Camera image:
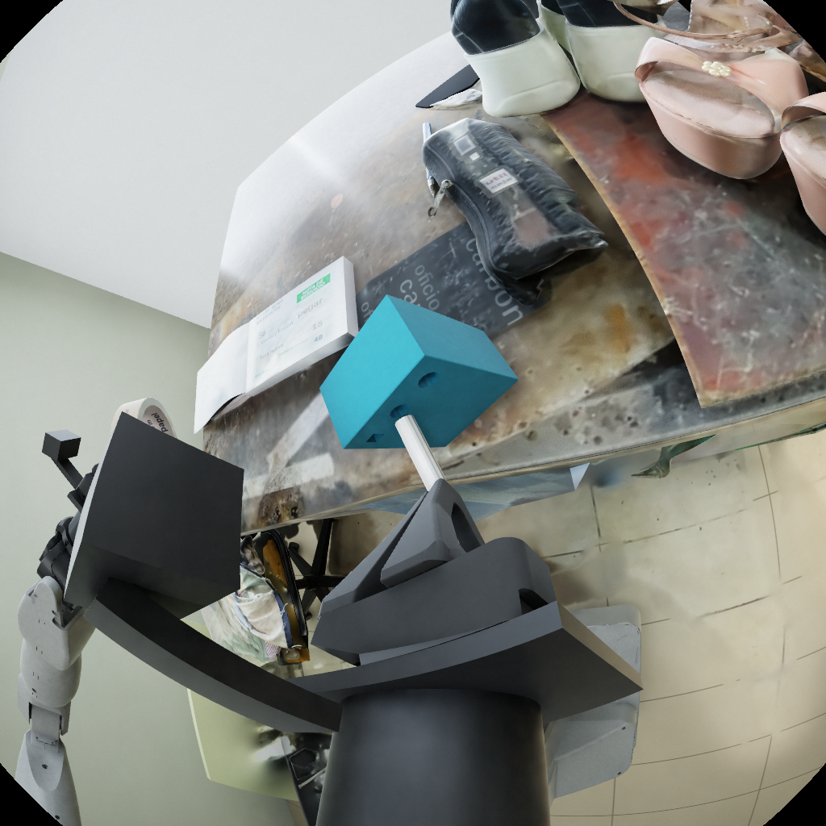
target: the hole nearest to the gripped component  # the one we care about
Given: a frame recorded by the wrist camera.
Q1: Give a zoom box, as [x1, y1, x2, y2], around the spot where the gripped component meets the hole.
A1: [350, 390, 460, 500]
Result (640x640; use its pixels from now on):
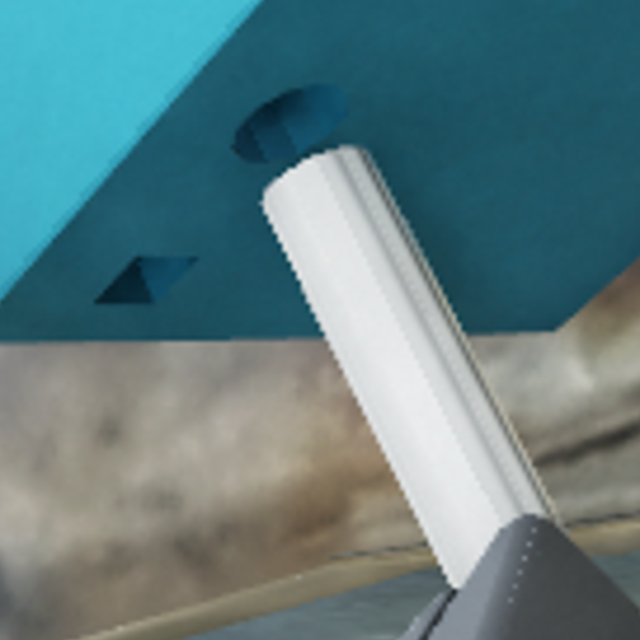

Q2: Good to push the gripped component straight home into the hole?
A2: Not yet. Tilt the gripped component's back end 5.1° to the near side, pivoting on its leading end. Shift the gripped component 1.8 mm to the near side. Then push it straight in.

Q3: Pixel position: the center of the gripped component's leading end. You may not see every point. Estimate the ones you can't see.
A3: (316, 180)

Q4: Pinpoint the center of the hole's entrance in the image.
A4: (291, 123)

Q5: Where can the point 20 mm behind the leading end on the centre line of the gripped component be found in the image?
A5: (419, 382)

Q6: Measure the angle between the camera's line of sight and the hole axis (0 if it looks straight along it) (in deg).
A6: 61.6

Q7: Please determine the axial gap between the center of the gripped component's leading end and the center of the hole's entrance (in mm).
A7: 4.9

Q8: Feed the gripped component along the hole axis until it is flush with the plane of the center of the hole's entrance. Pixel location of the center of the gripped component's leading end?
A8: (293, 134)

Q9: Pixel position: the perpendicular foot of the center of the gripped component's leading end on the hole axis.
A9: (315, 169)

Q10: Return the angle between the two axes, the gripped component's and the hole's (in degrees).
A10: 5.1
